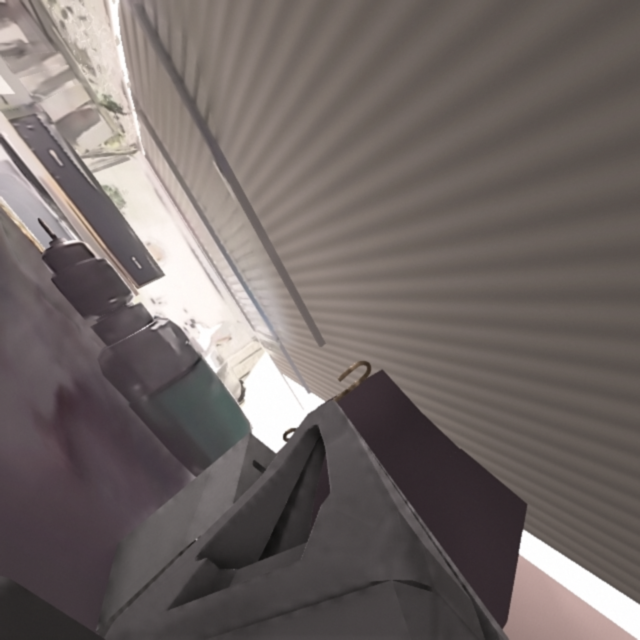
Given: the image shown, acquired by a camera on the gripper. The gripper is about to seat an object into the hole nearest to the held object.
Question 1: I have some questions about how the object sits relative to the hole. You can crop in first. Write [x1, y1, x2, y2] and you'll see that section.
[230, 410, 330, 510]
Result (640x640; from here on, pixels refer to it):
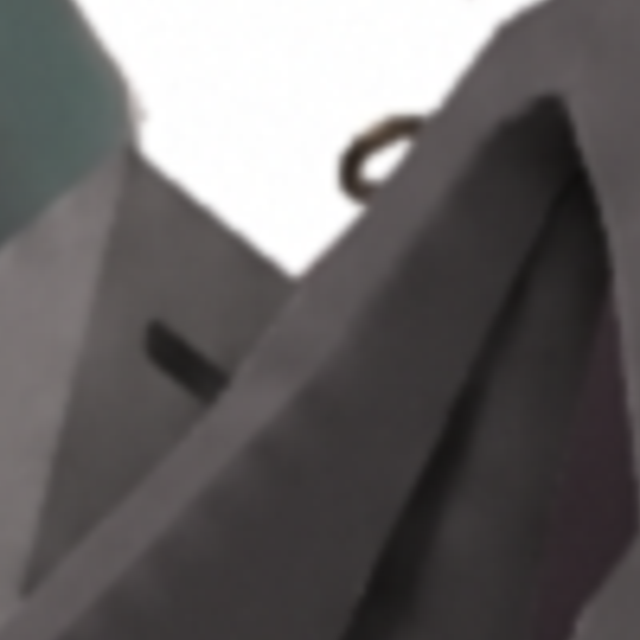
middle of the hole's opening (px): (198, 374)
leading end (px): (346, 198)
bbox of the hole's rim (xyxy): [144, 320, 250, 429]
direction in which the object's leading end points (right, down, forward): [-0.78, 0.63, -0.01]
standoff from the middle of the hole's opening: 13.8 mm
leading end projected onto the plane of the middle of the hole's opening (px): (201, 317)
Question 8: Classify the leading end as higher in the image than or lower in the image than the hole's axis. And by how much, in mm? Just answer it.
2.8 mm higher
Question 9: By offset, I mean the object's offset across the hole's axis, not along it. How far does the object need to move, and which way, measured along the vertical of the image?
2.8 mm toward the bottom
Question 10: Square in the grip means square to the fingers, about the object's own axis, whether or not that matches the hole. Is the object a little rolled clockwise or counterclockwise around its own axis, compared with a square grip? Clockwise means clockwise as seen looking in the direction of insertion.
counterclockwise
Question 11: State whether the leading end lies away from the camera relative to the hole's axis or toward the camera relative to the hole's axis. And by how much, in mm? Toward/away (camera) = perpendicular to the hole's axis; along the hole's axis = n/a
3.5 mm away
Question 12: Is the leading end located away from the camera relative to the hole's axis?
yes
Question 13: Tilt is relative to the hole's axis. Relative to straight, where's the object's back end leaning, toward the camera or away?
It's leaning away from the camera.
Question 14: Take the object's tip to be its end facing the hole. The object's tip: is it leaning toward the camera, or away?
toward
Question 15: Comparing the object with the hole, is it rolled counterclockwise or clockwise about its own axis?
counterclockwise
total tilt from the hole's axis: 8 deg
